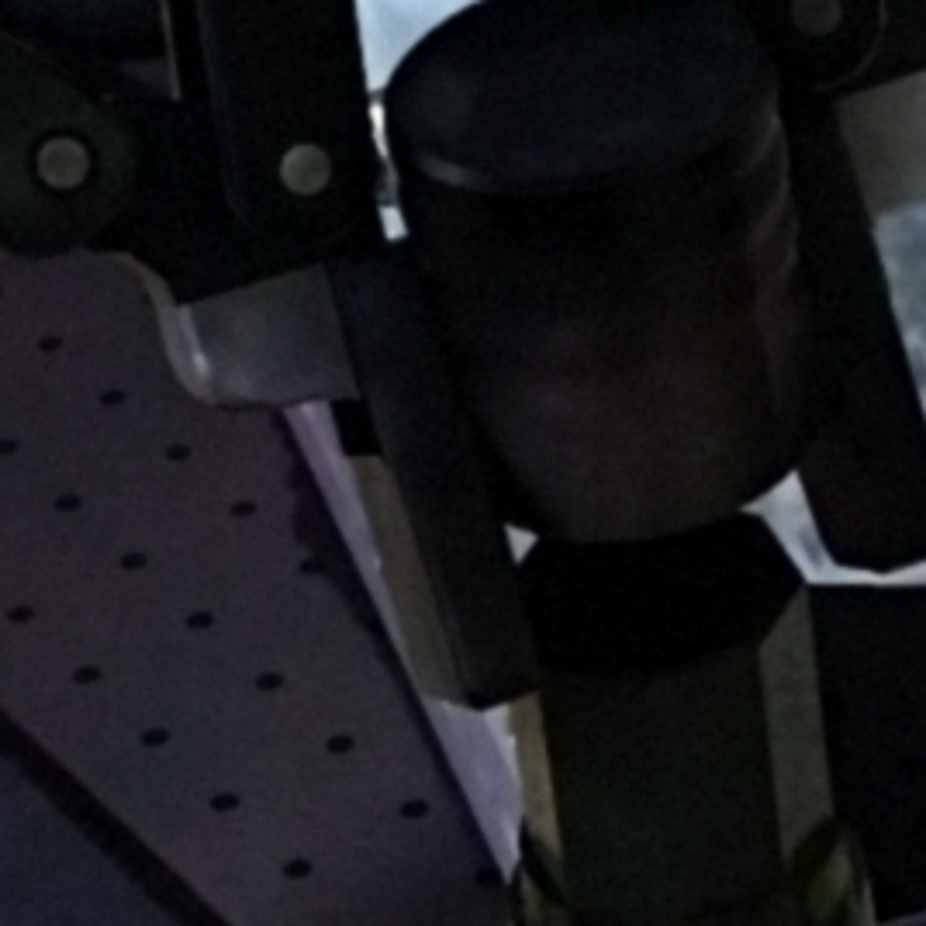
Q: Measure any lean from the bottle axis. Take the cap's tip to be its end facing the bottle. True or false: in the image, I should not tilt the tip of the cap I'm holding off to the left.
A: False

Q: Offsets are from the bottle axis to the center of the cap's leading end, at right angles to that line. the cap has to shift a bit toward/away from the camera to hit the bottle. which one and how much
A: toward, 3.5 mm
